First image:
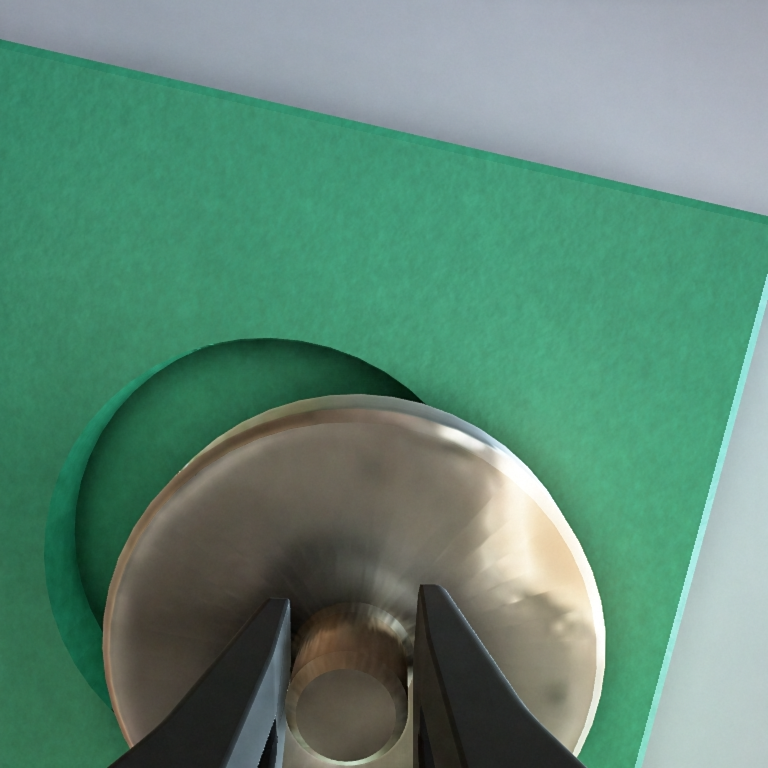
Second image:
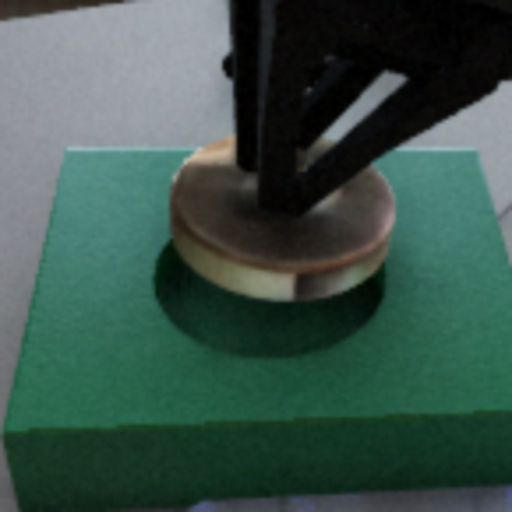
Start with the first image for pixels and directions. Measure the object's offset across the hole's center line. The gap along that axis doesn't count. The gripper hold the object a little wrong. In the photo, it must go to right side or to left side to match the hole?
Left side

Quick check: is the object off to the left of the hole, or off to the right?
It's off to the right.

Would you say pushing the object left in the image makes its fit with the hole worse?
No

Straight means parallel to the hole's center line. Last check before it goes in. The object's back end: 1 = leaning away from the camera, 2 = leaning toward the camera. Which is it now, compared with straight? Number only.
1

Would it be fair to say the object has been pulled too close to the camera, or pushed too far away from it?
pushed

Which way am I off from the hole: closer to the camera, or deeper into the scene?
Deeper into the scene.

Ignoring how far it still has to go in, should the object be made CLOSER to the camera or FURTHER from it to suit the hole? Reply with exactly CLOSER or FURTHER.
CLOSER
